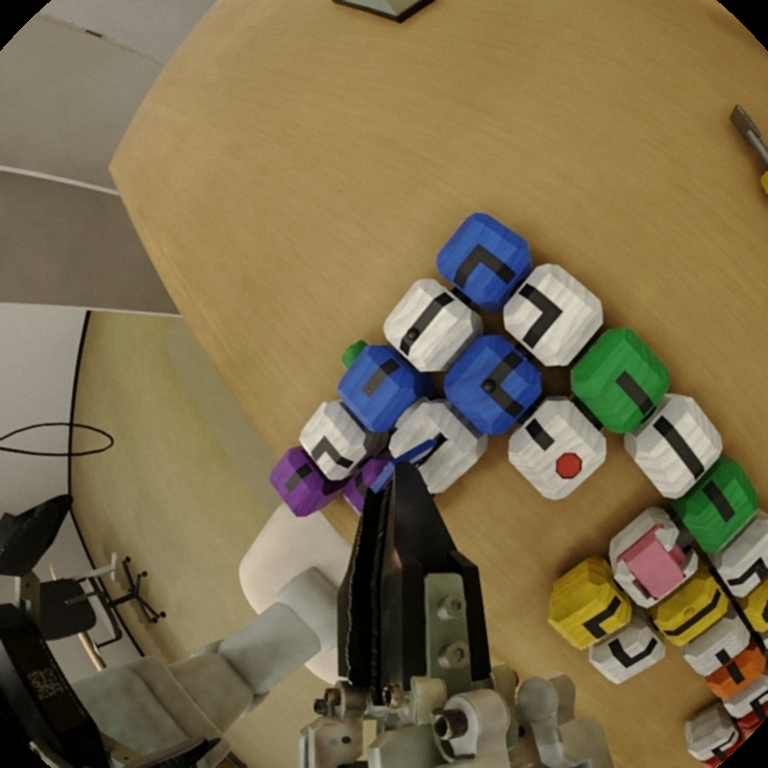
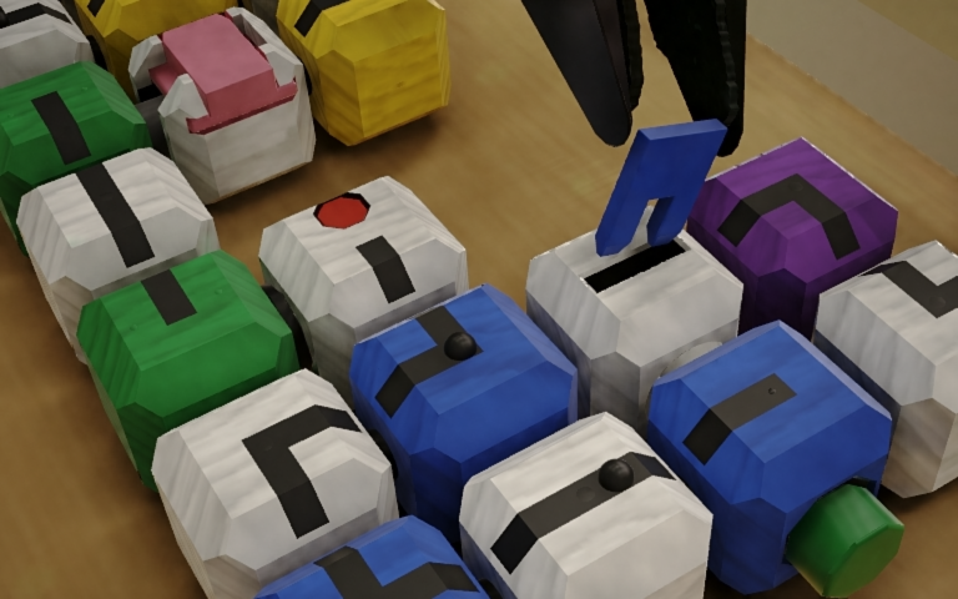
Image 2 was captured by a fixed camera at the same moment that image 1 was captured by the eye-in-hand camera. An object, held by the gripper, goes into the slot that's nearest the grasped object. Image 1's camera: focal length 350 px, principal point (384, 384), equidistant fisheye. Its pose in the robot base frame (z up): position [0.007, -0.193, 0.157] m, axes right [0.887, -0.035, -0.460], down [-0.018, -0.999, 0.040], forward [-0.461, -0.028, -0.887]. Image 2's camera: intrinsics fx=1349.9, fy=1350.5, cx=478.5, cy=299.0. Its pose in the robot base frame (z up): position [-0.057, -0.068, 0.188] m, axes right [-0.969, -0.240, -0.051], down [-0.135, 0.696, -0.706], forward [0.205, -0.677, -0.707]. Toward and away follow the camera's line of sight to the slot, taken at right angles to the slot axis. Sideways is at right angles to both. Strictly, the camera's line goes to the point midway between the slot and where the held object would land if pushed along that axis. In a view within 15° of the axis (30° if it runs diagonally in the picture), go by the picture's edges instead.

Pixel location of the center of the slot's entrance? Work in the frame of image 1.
(427, 451)
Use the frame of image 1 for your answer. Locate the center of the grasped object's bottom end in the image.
(425, 452)
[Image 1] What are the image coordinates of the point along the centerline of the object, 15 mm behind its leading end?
(397, 469)
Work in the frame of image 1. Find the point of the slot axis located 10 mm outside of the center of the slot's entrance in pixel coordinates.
(417, 457)
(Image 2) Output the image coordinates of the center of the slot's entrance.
(635, 262)
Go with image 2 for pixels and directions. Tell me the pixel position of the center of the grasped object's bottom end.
(632, 248)
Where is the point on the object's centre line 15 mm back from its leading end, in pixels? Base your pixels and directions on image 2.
(666, 169)
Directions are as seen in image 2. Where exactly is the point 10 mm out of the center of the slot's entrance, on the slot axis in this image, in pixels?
(637, 214)
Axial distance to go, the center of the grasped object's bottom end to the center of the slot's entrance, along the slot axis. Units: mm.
3.2 mm
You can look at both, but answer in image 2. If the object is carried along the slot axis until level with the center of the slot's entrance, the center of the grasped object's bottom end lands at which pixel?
(631, 263)
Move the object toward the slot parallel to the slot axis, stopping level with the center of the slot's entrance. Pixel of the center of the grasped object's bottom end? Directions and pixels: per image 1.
(429, 450)
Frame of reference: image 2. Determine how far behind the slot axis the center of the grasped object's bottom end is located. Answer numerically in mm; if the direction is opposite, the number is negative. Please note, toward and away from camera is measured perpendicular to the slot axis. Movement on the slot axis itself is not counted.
-0.4
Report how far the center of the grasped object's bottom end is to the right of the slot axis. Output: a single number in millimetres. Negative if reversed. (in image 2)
-0.5
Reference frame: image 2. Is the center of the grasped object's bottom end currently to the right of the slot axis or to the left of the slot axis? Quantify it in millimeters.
Left, 0.5 mm
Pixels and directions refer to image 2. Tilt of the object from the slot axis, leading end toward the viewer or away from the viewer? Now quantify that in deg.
Toward, 9 degrees
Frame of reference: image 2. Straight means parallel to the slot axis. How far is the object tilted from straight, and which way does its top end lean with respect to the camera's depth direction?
9 degrees, top end away from the camera
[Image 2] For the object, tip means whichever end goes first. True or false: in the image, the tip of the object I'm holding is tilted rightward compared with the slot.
False
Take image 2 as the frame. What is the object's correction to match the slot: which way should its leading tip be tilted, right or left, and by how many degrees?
Right, 18 degrees
